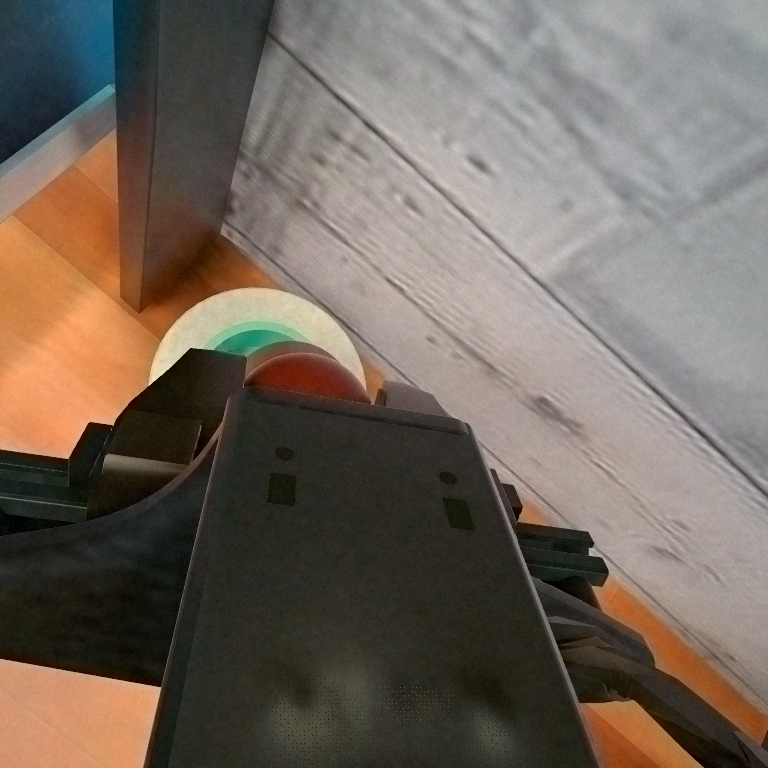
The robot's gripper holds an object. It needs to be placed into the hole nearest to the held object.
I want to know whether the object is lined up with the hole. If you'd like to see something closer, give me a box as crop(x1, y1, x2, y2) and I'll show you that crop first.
crop(110, 250, 450, 590)
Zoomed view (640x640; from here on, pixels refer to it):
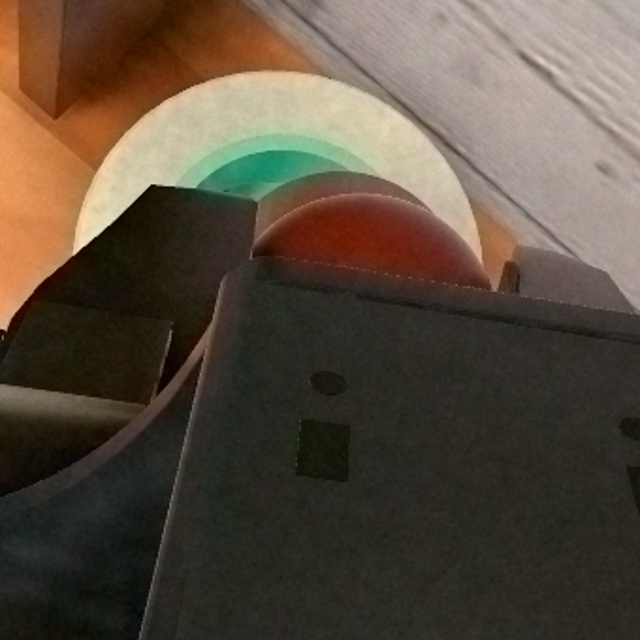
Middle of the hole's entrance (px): (288,264)
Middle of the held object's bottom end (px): (340,295)
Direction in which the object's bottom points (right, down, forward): [-0.18, -0.04, 0.98]

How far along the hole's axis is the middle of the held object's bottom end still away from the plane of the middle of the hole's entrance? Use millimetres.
Unclear from nearly end-on: about 6 to 29 mm. A side view would help.
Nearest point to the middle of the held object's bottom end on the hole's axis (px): (310,237)
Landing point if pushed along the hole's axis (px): (315,316)

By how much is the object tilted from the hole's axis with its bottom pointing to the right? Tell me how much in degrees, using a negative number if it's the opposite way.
+8

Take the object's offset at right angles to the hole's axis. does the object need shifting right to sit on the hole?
no

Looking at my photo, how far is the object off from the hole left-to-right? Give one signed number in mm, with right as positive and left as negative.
+5.0 mm

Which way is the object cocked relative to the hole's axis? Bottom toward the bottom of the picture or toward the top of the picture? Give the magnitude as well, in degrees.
Up, 14 degrees

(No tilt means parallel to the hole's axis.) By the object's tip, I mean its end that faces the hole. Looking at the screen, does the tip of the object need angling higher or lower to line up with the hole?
Lower

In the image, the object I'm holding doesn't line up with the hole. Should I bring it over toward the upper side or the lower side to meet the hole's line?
upper
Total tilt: 16 degrees
